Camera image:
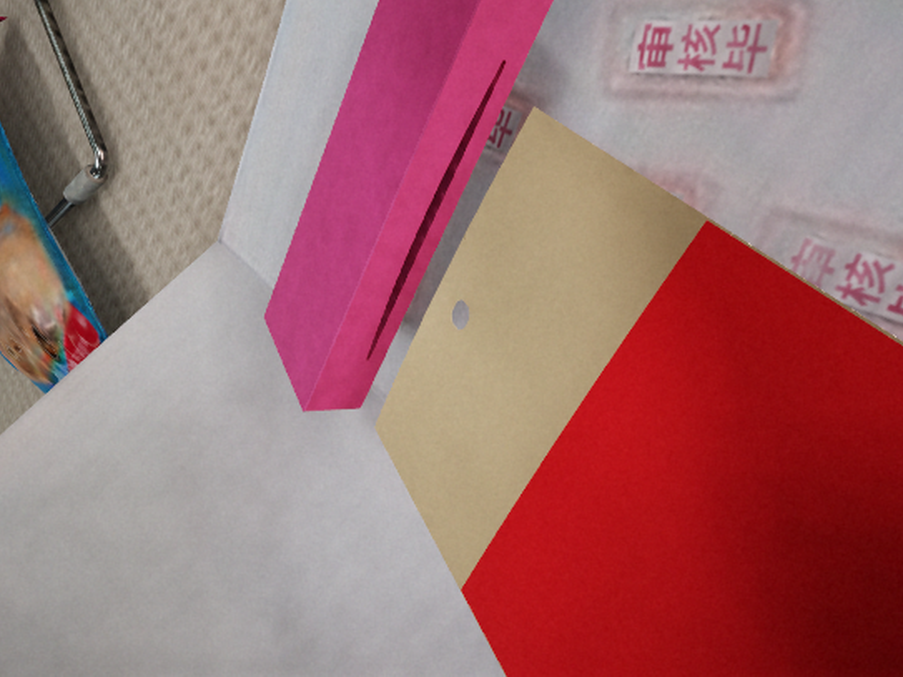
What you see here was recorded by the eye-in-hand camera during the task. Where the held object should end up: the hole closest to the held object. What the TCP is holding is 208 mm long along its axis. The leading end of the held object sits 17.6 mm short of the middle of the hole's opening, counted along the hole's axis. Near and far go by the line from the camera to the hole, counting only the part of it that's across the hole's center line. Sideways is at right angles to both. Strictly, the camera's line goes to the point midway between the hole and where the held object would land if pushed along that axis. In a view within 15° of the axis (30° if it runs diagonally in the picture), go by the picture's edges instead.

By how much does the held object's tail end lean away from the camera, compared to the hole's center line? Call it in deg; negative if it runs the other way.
+1

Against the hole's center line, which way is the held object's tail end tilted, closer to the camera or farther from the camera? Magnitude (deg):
Farther, 1°
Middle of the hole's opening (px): [425, 225]
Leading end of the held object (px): [441, 285]
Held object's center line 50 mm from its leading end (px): [630, 516]
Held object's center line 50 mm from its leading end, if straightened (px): [629, 513]
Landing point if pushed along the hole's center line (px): [401, 236]
